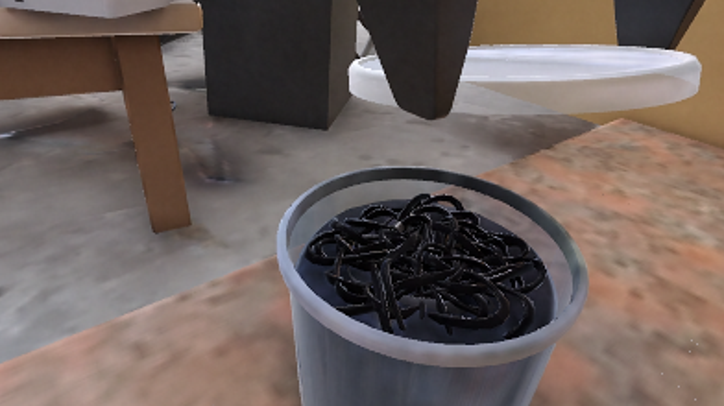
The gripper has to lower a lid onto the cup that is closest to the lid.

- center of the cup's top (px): (429, 232)
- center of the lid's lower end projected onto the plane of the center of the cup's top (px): (483, 207)
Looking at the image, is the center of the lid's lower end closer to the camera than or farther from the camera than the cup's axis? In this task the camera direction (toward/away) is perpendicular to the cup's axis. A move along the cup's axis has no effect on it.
farther
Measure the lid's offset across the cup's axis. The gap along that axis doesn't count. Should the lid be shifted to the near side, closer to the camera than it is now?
Yes
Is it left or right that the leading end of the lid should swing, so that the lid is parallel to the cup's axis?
left
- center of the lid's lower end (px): (507, 81)
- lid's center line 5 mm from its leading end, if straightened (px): (511, 62)
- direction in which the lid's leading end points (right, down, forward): [0.04, 0.97, 0.26]
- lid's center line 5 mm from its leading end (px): (508, 62)
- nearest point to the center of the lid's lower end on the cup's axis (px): (448, 94)
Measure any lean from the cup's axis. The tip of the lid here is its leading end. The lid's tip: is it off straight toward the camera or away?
Toward, by 7°.
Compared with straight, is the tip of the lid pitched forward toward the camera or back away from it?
The tip is pitched forward toward the camera.
